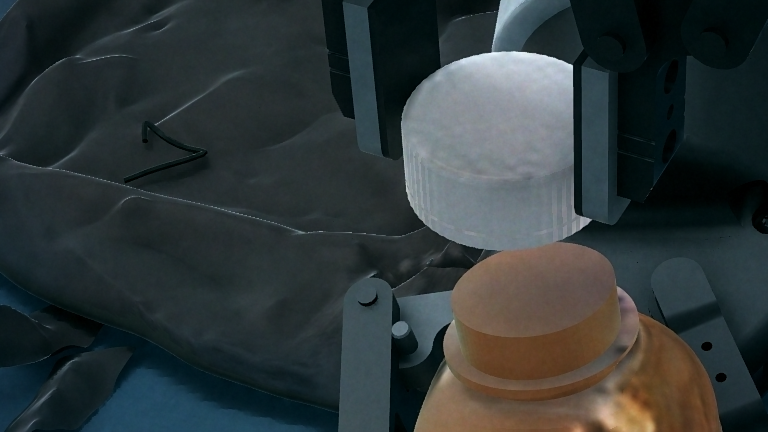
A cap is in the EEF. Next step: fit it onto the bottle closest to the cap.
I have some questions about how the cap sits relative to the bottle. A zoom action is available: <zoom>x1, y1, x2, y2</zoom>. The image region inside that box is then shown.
<zoom>350, 0, 720, 370</zoom>
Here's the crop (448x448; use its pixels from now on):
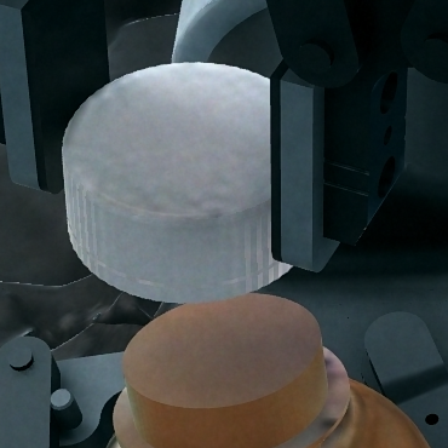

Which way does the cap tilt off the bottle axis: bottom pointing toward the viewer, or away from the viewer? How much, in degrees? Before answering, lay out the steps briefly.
Bottom at [191, 220]
10 mm back along its center line: [189, 171]
If it were straight, that would be at [181, 165]
The difference has a component of 5.9 px toward the viewer
At about 3.24 px/mm, that's 5.9 / 3.24 = 1.8 mm
Its upper end leans asin(1.8 / 10) = 10° that way, so its bottom points away from the viewer
So: Away, 10 degrees

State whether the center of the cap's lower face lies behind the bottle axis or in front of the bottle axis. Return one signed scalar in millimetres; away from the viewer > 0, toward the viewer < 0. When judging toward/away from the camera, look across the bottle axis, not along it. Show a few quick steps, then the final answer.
Bottom at [191, 220], bottle at [221, 348]
Gap along the axis ≈ 23.0 mm
Pushed straight on, it lands at [215, 341]
Its miss has a component of 8.1 px away from the viewer
Scale that way ≈ 3.46 px/mm
Offset = 8.1 / 3.46 = 2.3 mm
So: +2.3

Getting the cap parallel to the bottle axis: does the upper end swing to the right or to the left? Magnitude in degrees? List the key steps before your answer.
Bottom at [191, 220]
10 mm back along its center line: [189, 171]
If it were straight, that would be at [181, 165]
The difference has a component of 7.4 px to the right
At about 6.51 px/mm, that's 7.4 / 6.51 = 1.1 mm
Its upper end leans asin(1.1 / 10) = 6° that way, so its bottom points to the left
So: Left, 6 degrees

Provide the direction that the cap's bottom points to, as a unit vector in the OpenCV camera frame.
[0.07, 0.74, 0.67]
